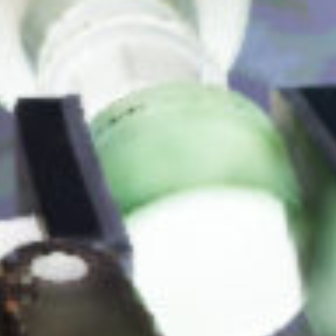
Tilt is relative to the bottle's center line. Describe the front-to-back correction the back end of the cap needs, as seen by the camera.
Leaning toward the camera
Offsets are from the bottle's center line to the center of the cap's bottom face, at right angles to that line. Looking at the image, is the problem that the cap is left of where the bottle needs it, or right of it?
It's right of it.
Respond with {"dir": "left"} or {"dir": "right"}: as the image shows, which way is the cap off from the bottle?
{"dir": "right"}
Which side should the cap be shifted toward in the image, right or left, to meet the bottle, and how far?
Left, 3 mm
